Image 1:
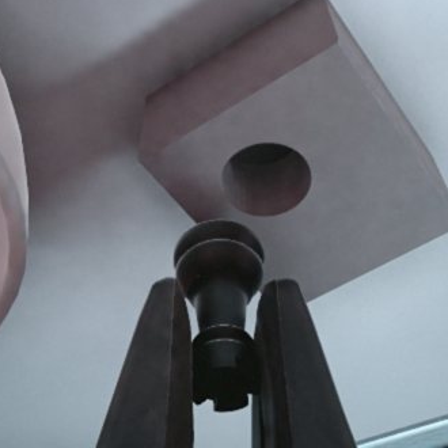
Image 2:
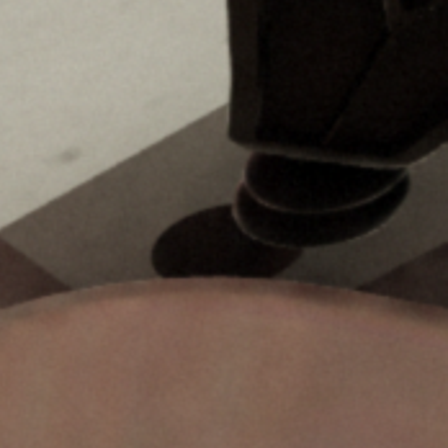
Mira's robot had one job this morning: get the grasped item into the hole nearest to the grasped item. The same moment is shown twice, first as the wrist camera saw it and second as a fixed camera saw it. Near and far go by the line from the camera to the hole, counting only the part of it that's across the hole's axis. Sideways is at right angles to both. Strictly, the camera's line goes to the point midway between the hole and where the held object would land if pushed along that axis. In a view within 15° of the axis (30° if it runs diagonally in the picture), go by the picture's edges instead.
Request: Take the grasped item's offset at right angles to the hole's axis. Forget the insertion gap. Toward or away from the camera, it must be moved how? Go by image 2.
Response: Away from the camera

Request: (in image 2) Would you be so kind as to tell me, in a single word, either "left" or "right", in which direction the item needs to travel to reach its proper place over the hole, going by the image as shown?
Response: left

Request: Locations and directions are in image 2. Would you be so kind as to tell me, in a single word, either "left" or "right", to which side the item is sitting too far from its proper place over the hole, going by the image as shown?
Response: right

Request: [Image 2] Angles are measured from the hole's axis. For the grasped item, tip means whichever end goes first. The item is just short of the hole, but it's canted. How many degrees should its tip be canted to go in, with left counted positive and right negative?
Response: -2°

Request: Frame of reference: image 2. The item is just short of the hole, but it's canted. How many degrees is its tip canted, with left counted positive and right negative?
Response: +2°
